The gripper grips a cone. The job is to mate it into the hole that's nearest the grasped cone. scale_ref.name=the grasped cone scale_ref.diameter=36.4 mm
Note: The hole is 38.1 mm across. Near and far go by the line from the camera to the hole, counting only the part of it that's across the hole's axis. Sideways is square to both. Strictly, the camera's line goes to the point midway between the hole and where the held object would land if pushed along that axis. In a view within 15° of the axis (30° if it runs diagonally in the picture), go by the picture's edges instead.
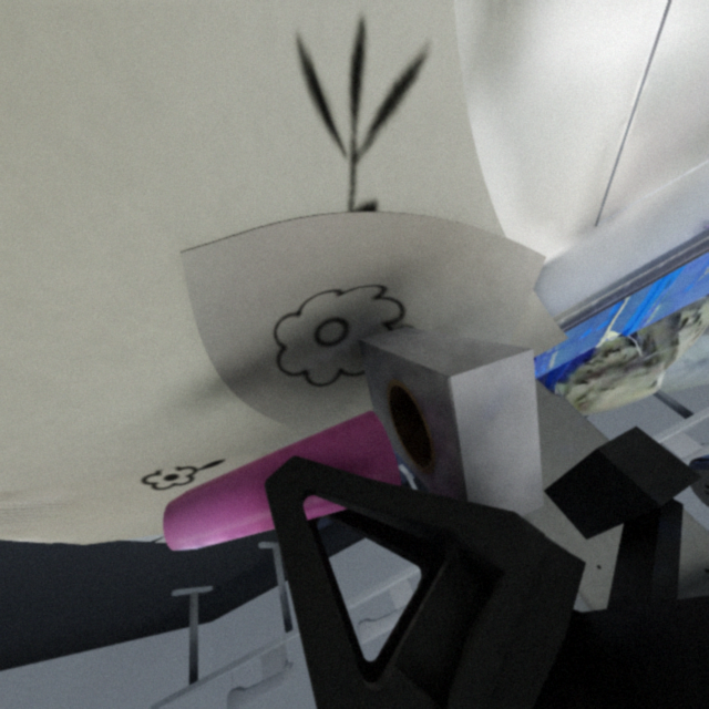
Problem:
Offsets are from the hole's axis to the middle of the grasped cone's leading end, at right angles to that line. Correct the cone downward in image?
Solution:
No

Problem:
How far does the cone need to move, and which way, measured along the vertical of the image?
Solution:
6 mm toward the top

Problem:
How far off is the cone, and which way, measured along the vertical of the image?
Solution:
6 mm toward the bottom
